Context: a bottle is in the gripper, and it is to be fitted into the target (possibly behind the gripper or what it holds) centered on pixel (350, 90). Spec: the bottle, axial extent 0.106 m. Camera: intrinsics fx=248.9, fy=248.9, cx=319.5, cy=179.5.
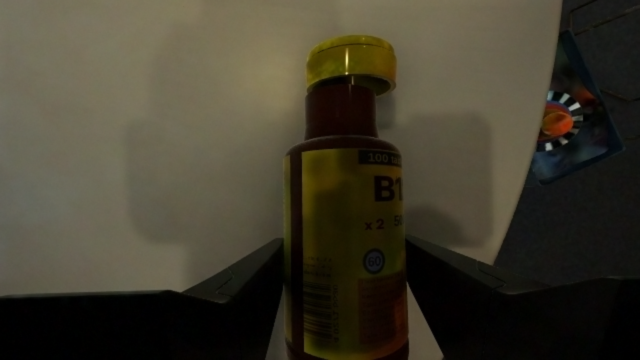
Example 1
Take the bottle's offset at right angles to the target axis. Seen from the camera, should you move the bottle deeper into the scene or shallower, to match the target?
Deeper
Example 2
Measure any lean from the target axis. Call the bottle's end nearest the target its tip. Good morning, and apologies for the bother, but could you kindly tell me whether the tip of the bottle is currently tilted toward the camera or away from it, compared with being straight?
Away
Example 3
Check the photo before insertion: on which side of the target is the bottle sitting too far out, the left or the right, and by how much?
The left, 4.8 mm
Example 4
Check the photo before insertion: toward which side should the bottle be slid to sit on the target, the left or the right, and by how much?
The right, 4.8 mm
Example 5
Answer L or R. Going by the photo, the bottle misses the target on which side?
L
